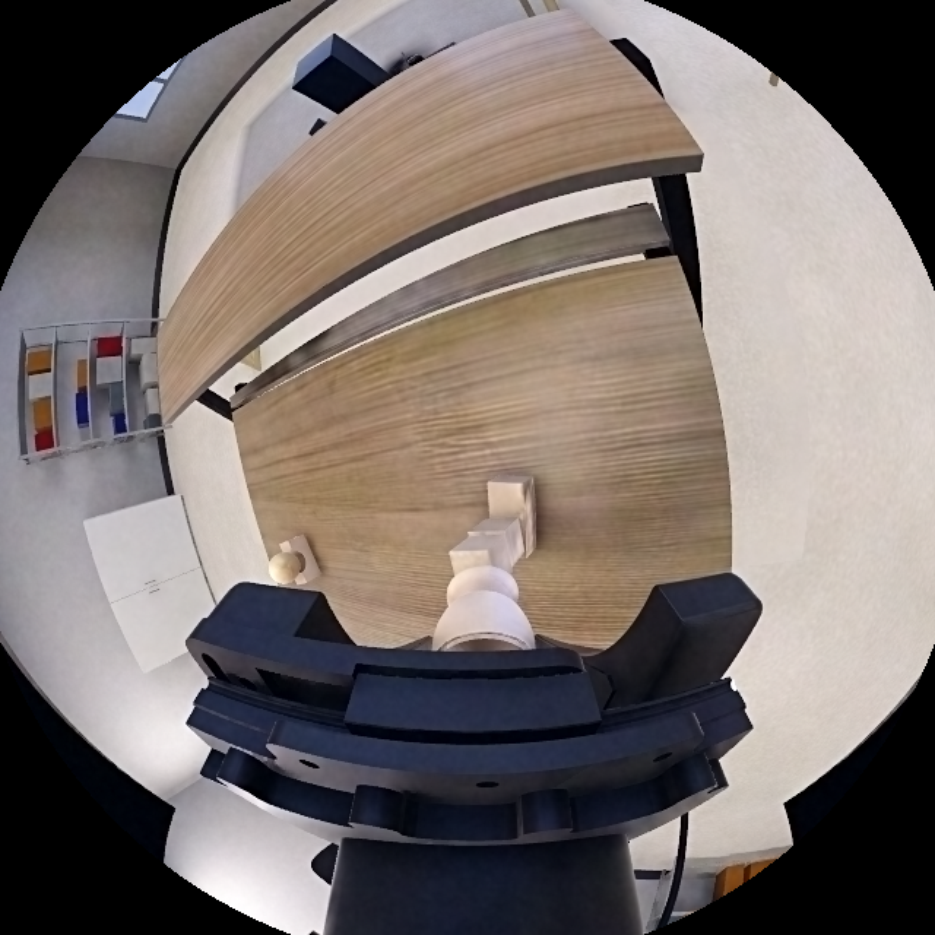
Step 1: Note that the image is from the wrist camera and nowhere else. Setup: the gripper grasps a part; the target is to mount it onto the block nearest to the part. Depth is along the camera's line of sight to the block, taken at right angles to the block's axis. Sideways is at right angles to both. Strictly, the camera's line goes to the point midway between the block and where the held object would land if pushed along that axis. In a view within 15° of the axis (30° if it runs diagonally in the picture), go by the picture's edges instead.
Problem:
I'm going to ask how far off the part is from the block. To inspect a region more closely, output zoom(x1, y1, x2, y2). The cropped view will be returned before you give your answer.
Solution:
zoom(340, 490, 570, 720)
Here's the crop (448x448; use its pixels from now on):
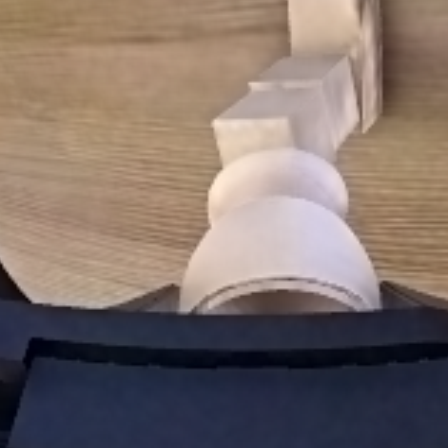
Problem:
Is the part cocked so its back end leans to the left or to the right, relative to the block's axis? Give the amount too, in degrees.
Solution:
Right, 22°
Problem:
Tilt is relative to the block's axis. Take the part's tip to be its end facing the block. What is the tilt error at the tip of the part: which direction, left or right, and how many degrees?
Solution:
Left, 22°
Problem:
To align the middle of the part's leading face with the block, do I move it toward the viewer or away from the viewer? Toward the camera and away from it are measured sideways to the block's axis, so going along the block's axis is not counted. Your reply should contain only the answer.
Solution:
Away
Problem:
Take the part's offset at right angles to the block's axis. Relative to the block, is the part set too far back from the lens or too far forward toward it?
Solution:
Too far forward toward the lens, 9.8 mm.
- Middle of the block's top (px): (256, 161)
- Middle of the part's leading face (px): (277, 204)
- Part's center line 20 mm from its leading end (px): (278, 247)
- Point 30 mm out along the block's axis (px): (211, 205)
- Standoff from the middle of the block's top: 20.9 mm
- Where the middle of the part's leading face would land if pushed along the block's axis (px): (305, 172)
